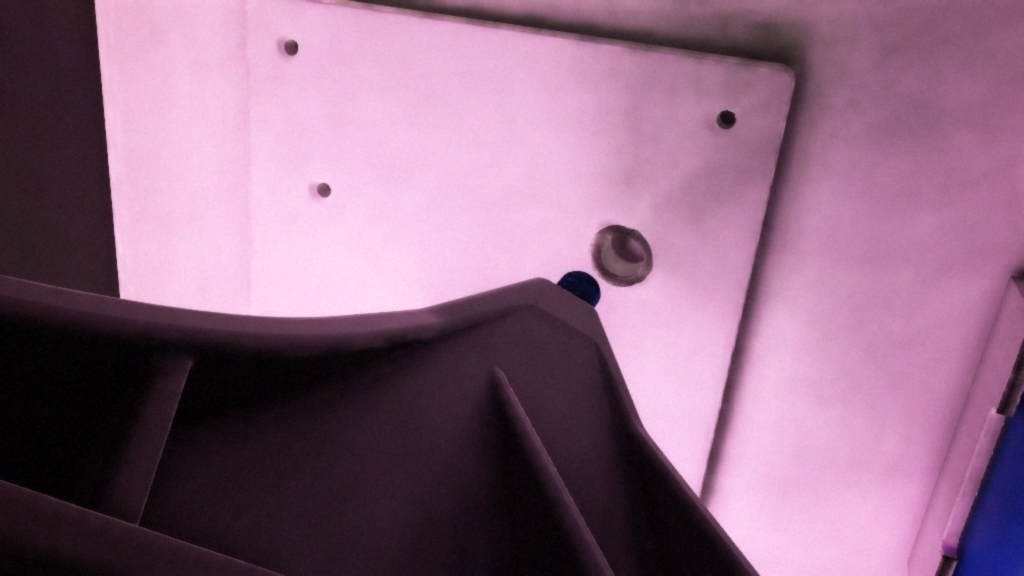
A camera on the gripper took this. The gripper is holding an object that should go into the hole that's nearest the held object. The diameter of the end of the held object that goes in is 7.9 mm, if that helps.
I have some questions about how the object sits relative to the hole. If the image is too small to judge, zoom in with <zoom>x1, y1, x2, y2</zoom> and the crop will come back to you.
<zoom>510, 220, 650, 360</zoom>
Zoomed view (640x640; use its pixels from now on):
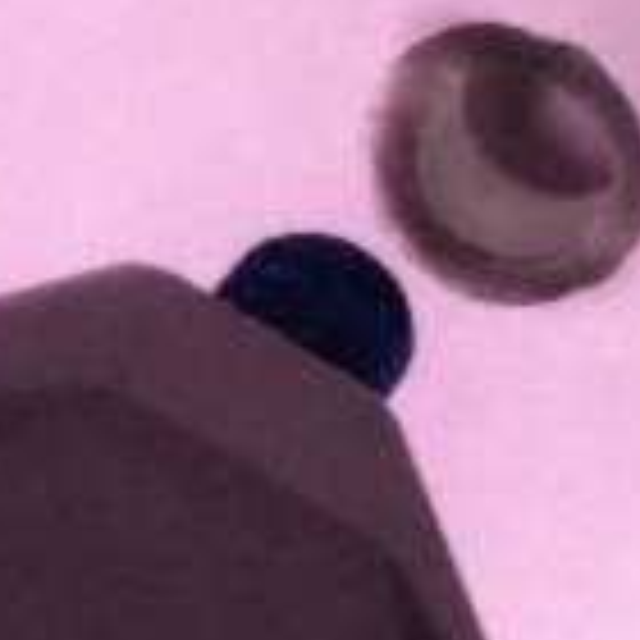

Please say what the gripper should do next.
Shift the object 3.4 mm right and 0.7 mm up in the image. Then push it straight in.
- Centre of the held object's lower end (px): (318, 322)
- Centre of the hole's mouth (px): (512, 169)
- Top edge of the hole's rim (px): (517, 72)
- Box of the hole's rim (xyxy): [415, 74, 610, 263]
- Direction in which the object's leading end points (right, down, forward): [0.35, -0.35, 0.87]
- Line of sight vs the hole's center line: 22°
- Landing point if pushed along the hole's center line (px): (435, 174)
